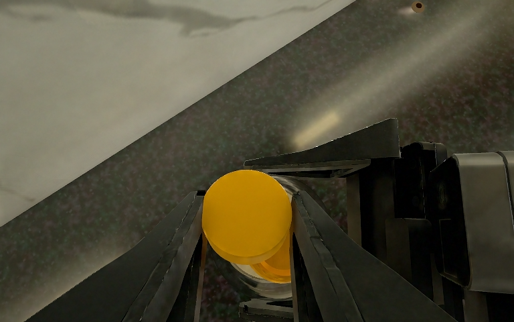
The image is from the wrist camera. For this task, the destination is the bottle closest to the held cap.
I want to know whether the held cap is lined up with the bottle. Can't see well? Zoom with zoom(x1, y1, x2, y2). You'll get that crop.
zoom(120, 52, 390, 322)
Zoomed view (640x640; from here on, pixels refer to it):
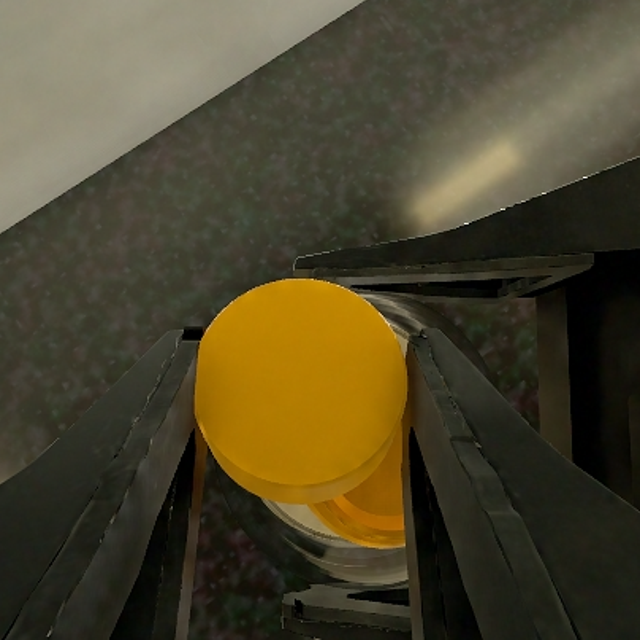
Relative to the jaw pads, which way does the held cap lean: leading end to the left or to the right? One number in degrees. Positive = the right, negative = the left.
0
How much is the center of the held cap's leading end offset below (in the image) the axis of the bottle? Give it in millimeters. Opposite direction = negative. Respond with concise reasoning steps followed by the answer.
Leading end at (300, 400), bottle at (391, 454)
Gap along the axis ≈ 5.4 mm
Pushed straight on, it lands at (301, 400)
Its miss has a component of 53.5 px toward the top of the picture
Scale that way ≈ 6.74 px/mm
Offset = 53.5 / 6.74 = 7.9 mm
Answer: -7.9
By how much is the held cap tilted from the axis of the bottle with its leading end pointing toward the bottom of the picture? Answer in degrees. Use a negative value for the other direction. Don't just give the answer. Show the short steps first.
Leading end at (300, 400)
10 mm back along its center line: (299, 380)
If it were straight, that would be at (298, 399)
The difference has a component of 19.4 px toward the top of the picture
At about 7.65 px/mm, that's 19.4 / 7.65 = 2.5 mm
Its tail end leans asin(2.5 / 10) = 14° that way, so its leading end points toward the bottom of the picture
Answer: 14
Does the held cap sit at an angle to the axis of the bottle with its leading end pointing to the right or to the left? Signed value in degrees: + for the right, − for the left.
0
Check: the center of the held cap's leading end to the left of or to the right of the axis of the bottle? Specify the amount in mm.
Left, 13.8 mm
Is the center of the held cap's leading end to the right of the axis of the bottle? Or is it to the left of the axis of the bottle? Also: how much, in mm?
Left, 13.8 mm
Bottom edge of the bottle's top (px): (392, 542)
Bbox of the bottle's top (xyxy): [309, 371, 472, 541]
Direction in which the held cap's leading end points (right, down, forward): [-0.02, 0.45, 0.89]
